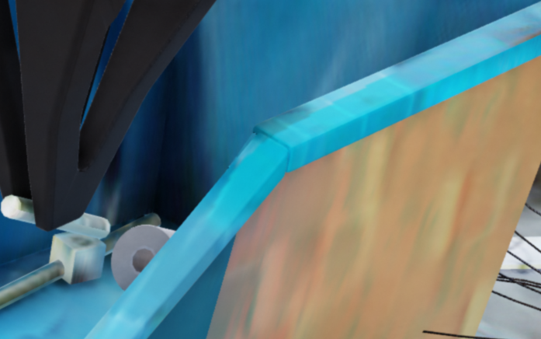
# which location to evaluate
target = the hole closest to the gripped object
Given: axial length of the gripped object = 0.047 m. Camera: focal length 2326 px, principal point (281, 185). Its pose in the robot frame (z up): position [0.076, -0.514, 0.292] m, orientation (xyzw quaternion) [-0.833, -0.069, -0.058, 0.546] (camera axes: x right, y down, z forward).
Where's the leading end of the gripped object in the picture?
(101, 228)

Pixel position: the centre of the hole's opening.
(143, 261)

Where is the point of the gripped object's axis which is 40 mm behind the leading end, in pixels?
(24, 209)

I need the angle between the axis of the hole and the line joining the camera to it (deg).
24.7 deg

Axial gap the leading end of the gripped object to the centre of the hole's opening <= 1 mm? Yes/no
no

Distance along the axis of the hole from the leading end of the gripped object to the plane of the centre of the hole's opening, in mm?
33.7 mm

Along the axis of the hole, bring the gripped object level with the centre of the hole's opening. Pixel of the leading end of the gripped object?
(158, 240)

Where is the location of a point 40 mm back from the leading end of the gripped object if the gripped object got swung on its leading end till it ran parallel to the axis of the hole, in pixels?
(25, 211)

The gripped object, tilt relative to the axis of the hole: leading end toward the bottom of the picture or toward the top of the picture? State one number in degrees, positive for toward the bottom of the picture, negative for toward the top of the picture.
0.4

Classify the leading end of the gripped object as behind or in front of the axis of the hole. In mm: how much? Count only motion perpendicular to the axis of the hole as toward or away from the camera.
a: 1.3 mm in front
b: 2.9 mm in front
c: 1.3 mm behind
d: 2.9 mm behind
b

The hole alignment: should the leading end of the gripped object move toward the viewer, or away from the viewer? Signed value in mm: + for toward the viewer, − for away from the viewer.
-2.9

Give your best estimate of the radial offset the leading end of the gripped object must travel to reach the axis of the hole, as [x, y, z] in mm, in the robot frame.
[-2.8, -1.4, -5.6]

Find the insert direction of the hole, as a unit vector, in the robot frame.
[0.39, 0.83, -0.41]

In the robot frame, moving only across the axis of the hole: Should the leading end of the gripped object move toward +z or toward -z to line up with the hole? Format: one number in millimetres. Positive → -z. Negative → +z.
5.6
